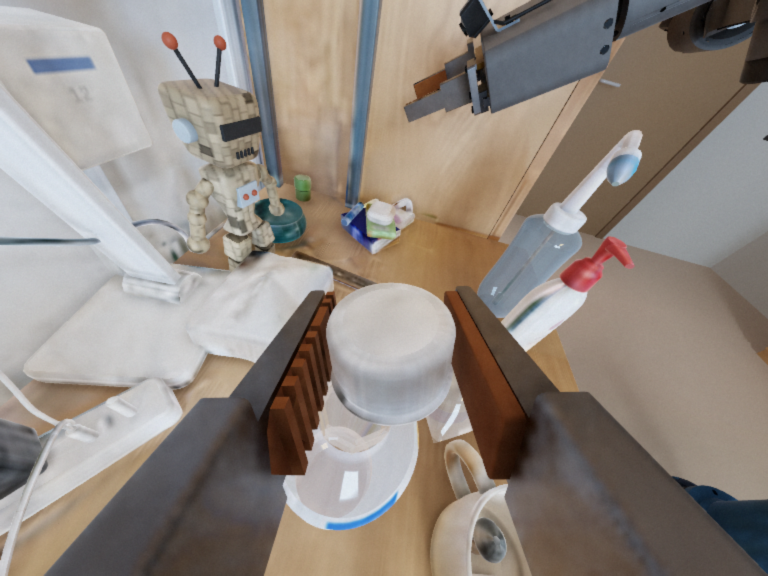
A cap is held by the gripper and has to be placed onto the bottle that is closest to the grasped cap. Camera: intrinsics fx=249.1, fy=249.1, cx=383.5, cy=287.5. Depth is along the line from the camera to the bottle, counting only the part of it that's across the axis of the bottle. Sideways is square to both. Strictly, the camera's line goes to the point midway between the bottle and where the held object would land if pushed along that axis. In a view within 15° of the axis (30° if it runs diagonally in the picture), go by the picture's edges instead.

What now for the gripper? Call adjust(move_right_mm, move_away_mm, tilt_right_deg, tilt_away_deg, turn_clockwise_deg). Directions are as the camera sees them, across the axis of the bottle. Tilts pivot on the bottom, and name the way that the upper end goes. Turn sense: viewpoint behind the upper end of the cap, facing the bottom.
adjust(-4.6, -4.4, 15, -5, 0)
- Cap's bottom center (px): (390, 365)
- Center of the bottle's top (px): (359, 397)
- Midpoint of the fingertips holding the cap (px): (390, 313)
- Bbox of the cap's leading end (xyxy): [331, 322, 451, 427]
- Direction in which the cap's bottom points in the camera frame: [0.02, 0.80, 0.61]
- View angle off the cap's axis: 35 deg
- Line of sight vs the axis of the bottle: 19 deg
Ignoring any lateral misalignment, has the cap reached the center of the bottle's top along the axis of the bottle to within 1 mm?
No
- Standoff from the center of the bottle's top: 18.0 mm
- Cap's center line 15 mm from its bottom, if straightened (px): (405, 334)
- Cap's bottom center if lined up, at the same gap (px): (367, 372)
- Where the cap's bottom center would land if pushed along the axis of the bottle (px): (378, 390)
